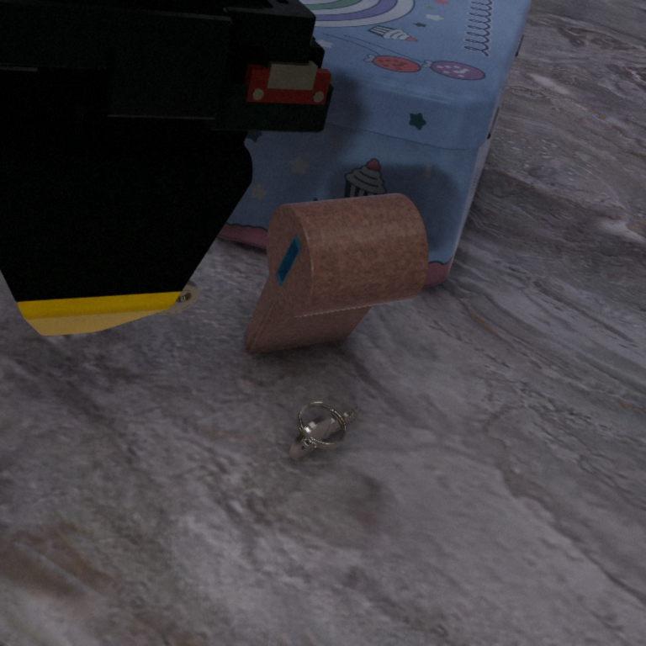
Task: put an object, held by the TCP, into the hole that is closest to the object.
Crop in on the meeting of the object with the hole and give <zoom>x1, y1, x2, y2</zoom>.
<zoom>160, 210, 320, 370</zoom>
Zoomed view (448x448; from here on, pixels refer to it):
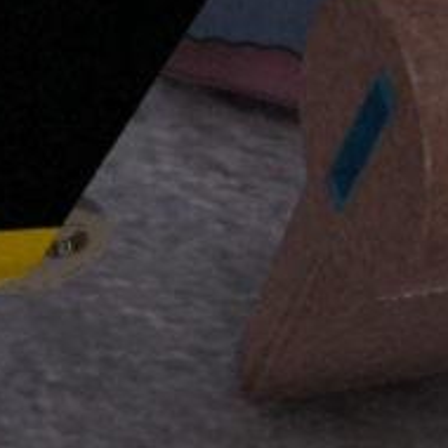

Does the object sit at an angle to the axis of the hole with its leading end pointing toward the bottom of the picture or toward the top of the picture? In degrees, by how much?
up, 8°

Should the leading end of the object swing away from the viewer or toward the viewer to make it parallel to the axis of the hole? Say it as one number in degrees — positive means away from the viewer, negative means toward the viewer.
13

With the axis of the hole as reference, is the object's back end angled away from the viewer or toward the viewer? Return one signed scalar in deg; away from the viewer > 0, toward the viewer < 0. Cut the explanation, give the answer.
13

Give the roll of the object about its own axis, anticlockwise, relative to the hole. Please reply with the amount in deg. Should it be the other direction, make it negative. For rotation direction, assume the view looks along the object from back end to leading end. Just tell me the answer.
4

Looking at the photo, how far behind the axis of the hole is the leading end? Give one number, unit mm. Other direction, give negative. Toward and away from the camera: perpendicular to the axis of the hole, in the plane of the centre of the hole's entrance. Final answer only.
3.8

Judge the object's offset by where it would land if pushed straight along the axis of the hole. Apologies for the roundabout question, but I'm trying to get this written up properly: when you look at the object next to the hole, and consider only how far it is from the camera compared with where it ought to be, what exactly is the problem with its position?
It's too far from the camera
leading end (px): [107, 222]
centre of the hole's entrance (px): [359, 143]
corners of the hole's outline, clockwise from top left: [376, 79], [389, 114], [342, 203], [331, 170]
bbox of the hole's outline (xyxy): [331, 79, 389, 203]
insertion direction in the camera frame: [0.90, -0.15, 0.41]

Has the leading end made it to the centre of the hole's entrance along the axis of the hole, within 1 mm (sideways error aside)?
no
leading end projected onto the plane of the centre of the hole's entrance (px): [350, 189]
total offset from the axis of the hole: 5.8 mm
